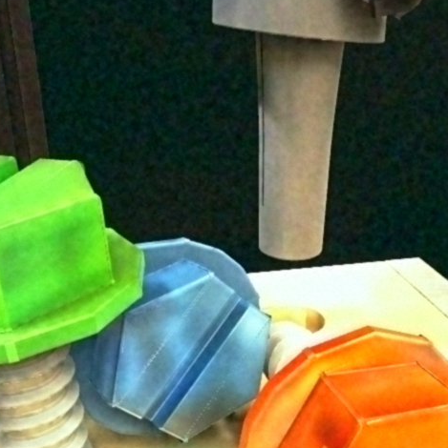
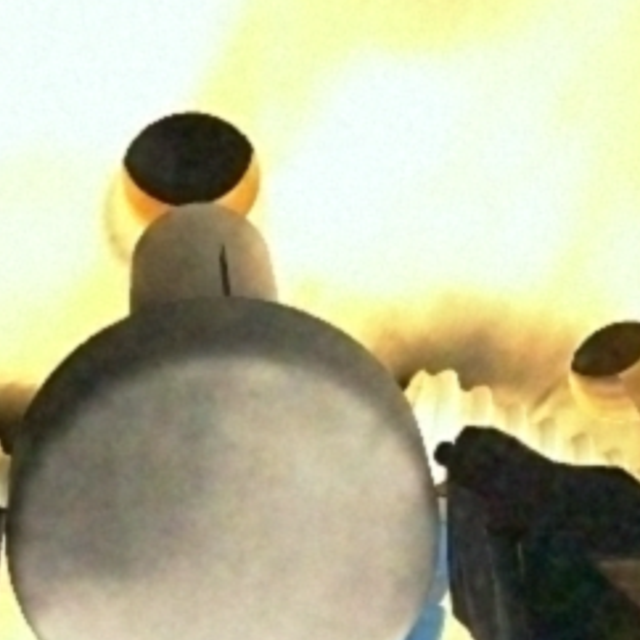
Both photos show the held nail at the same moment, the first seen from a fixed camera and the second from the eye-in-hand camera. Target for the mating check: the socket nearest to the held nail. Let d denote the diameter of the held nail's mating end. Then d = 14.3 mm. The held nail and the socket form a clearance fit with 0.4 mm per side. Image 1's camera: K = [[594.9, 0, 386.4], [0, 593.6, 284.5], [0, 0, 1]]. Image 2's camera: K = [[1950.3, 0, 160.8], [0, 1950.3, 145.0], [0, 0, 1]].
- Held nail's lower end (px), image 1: [290, 248]
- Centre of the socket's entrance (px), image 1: [293, 320]
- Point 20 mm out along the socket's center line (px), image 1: [296, 243]
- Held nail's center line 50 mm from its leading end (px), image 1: [301, 5]
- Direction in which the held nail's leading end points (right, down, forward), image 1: [-0.11, 0.90, 0.42]
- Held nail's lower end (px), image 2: [201, 267]
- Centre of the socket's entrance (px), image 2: [190, 179]
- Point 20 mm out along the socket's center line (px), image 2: [196, 248]
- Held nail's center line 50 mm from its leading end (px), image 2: [221, 518]
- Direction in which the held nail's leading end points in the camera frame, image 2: [-0.01, -0.32, 0.95]
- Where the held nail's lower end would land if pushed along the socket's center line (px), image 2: [194, 198]
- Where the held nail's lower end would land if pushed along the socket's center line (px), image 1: [287, 323]

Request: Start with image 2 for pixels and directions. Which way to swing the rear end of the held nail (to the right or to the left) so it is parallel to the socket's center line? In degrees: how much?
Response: 0°

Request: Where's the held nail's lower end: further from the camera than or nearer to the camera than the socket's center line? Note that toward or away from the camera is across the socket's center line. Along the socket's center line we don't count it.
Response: Further

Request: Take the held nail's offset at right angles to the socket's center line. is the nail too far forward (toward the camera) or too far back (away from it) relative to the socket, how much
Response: too far back, 2.3 mm

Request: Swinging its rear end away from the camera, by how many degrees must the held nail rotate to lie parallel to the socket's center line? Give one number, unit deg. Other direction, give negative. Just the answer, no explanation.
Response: 0

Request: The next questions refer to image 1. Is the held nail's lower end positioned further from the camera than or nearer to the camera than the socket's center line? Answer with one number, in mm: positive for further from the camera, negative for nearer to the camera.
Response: -1.9

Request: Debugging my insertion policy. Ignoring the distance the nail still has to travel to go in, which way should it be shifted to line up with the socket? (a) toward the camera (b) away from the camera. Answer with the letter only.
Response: b
